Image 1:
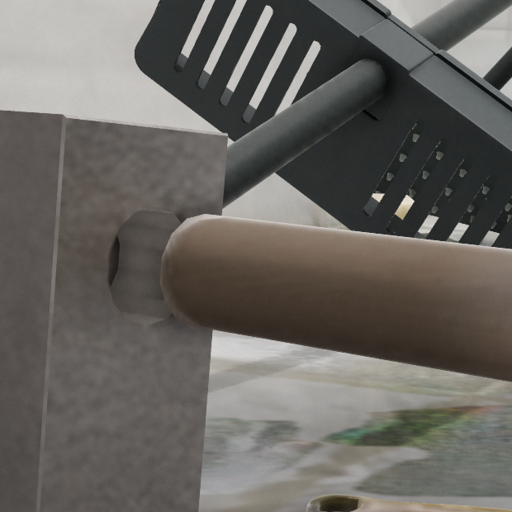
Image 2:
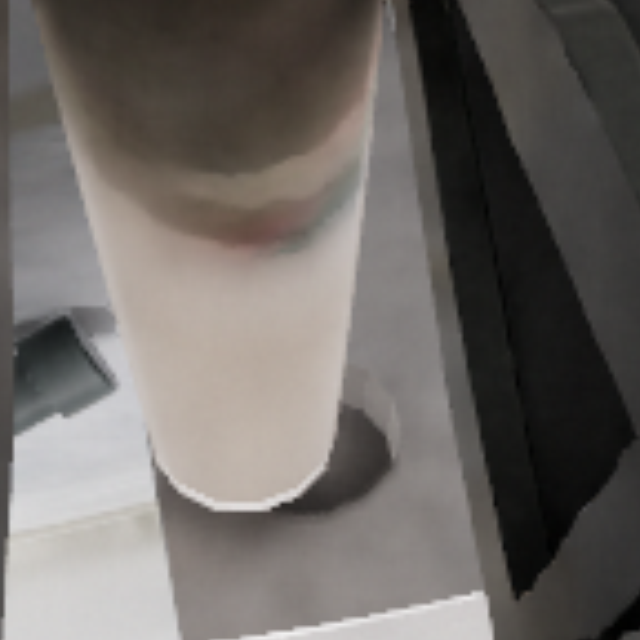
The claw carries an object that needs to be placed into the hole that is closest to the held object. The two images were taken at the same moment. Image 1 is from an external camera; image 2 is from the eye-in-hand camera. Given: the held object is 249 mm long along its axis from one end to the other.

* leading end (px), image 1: [199, 270]
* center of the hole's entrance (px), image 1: [151, 266]
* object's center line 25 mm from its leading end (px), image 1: [282, 282]
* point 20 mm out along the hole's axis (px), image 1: [215, 275]
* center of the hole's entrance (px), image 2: [306, 433]
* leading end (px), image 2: [243, 432]
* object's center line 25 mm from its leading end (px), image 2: [234, 387]
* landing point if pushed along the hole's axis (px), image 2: [245, 443]
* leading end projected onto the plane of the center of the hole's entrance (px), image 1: [178, 267]

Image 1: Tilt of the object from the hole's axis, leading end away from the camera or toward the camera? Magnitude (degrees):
toward, 0.4°

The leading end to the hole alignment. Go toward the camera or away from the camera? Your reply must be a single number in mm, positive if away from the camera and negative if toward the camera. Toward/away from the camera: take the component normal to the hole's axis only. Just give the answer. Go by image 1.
-8.9

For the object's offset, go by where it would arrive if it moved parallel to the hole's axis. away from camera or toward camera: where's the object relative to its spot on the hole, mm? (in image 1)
away from camera, 8.9 mm

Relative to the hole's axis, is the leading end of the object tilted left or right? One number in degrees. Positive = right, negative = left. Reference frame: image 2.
+0.4

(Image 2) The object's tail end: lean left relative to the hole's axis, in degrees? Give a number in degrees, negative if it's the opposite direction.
+0.4

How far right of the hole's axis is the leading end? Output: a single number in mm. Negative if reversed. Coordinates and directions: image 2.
-8.9

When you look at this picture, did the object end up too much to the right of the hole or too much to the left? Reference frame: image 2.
left
